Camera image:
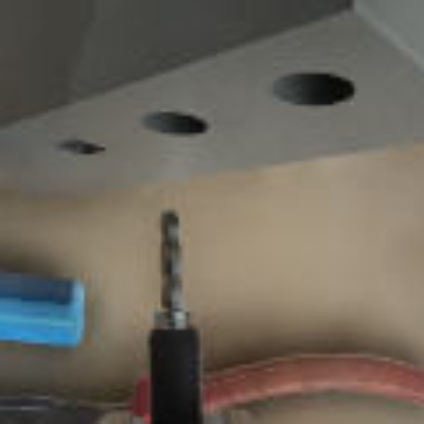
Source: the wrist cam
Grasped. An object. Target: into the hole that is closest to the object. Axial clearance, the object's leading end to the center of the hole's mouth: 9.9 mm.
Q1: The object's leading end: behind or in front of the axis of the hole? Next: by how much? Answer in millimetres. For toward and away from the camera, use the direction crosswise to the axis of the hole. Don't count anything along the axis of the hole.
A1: 5.6 mm behind

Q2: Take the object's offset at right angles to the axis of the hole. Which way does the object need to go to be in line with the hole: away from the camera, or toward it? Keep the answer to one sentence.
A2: It needs to go toward the camera.

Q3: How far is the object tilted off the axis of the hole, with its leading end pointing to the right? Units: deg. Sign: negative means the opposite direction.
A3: -6

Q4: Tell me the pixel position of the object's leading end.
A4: (169, 210)

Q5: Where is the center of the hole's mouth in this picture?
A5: (174, 124)

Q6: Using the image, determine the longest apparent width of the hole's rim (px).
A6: 69

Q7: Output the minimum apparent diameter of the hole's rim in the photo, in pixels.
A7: 22

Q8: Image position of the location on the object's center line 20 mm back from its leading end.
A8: (173, 345)

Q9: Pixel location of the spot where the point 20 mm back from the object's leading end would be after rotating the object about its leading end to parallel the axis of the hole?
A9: (160, 345)

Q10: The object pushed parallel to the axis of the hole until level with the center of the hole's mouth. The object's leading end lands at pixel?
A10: (173, 136)
